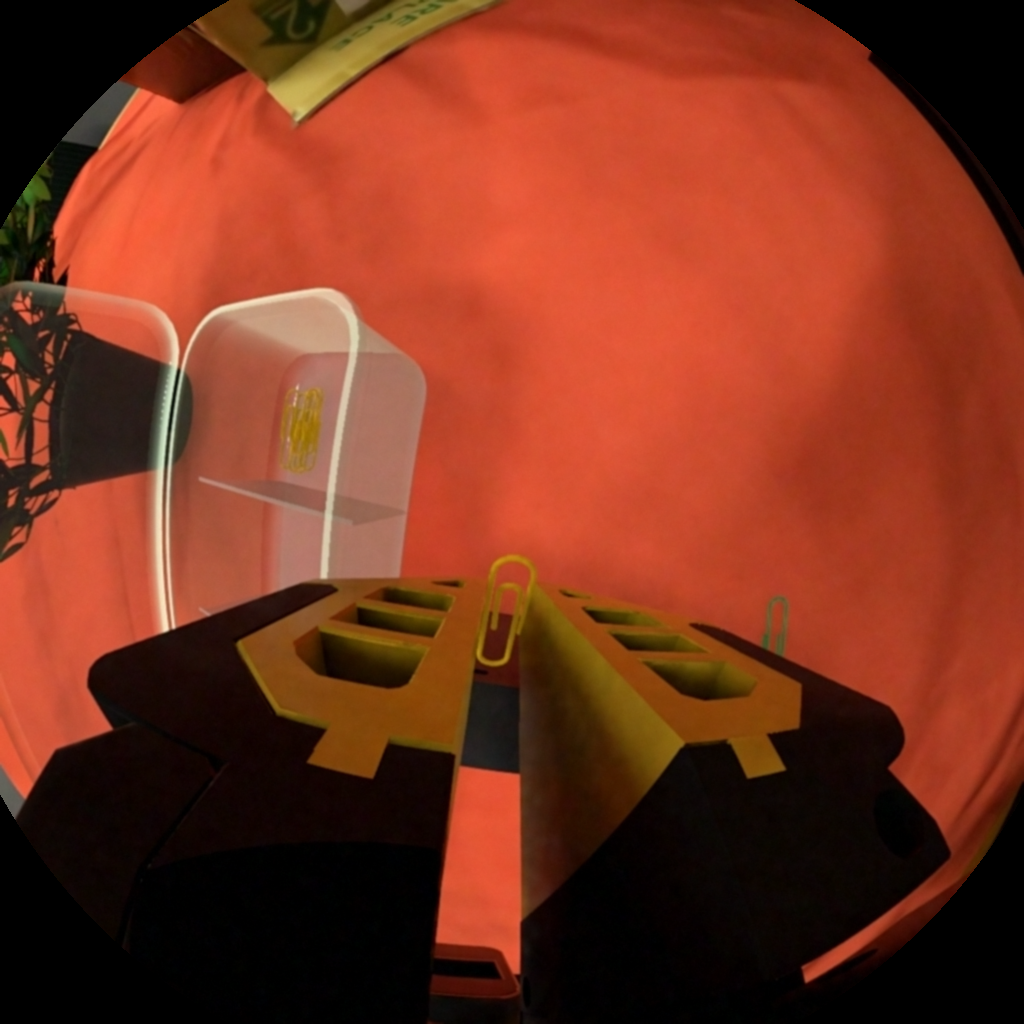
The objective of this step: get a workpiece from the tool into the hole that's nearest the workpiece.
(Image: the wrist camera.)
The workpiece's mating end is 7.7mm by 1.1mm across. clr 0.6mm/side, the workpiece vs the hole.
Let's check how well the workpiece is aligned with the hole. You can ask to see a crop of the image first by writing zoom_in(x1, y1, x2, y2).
zoom_in(420, 530, 600, 710)
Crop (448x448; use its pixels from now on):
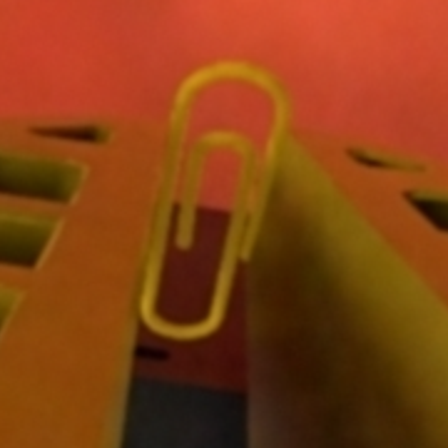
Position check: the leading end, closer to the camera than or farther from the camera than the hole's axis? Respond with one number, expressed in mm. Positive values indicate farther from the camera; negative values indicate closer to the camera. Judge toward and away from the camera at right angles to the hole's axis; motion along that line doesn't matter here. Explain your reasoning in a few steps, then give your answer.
Leading end at (177, 335), hole at (126, 349)
Gap along the axis ≈ 2.6 mm
Pushed straight in, it lands at (173, 358)
Its miss has a component of 1.3 px closer to the camera
Scale that way ≈ 4.99 px/mm
Offset = 1.3 / 4.99 = 0.3 mm
So: -0.3
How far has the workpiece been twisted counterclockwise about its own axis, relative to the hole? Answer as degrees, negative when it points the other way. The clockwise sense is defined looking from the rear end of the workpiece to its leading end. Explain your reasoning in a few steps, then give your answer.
Across its leading end, its midline runs from (147, 331) to (207, 338)
Matched to the hole, that would run from (147, 330) to (207, 340)
So it's rolled about 3° counterclockwise
So: 3
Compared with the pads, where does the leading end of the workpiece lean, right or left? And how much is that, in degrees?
Right, 1°
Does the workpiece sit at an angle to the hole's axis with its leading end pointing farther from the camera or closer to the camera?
Farther
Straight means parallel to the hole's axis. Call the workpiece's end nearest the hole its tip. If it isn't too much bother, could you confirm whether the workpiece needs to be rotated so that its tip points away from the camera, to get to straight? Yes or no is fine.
No
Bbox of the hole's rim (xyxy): [81, 337, 170, 360]
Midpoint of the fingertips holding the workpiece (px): (213, 198)
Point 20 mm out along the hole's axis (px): (154, 162)
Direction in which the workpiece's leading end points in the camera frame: [-0.14, 0.83, 0.54]
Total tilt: 26°
